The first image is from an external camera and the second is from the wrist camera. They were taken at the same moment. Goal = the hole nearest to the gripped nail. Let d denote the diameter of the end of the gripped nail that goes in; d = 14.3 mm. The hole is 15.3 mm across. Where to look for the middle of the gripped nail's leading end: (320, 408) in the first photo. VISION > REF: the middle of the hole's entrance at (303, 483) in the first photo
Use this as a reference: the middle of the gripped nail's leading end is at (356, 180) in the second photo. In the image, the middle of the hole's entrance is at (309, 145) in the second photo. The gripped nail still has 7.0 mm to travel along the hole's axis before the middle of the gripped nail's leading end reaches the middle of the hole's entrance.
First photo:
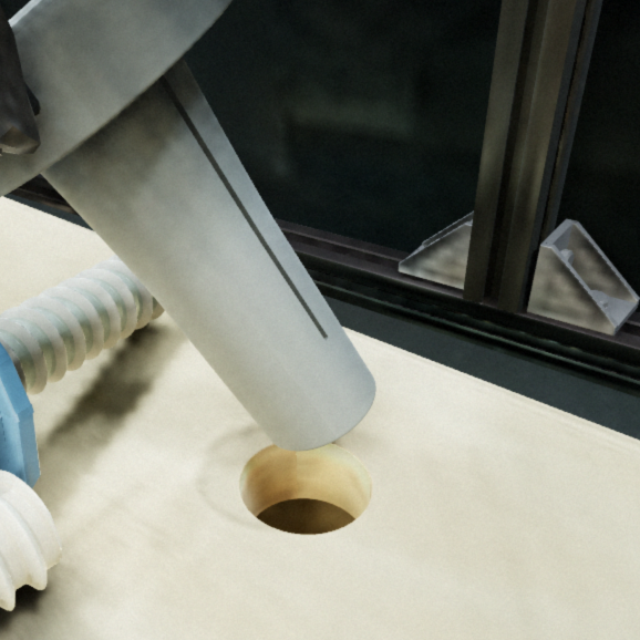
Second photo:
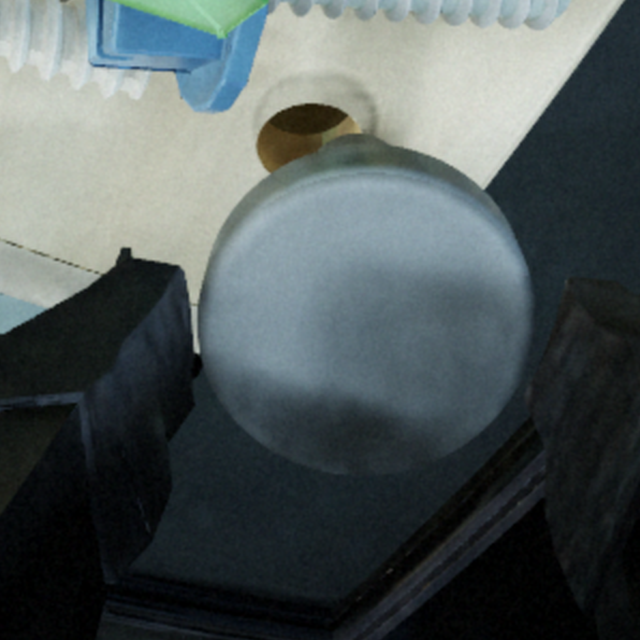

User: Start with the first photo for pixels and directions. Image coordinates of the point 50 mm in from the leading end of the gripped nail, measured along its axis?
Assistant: (63, 51)

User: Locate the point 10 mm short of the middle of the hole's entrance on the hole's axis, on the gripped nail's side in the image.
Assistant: (302, 424)

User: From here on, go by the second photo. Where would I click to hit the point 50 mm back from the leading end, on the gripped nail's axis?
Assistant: (366, 315)

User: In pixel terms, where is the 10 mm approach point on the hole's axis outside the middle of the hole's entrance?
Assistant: (313, 191)

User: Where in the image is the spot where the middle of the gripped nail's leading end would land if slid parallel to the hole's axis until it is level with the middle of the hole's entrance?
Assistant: (352, 148)

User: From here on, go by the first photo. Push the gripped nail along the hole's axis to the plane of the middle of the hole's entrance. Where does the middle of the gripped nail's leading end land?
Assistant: (320, 448)

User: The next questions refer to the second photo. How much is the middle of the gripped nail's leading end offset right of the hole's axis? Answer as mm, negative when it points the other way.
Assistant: 6

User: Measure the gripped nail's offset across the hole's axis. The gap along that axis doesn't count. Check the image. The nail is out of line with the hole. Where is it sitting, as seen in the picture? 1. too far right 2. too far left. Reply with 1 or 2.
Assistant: 1

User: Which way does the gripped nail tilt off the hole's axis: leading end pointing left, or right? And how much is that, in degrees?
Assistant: right, 1 deg

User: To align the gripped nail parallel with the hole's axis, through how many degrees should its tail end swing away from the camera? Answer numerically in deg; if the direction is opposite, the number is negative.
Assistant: 27

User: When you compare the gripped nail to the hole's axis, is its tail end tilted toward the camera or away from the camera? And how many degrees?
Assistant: toward, 27 deg

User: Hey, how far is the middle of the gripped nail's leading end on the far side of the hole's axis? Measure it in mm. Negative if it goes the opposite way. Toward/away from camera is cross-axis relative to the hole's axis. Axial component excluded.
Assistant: 1
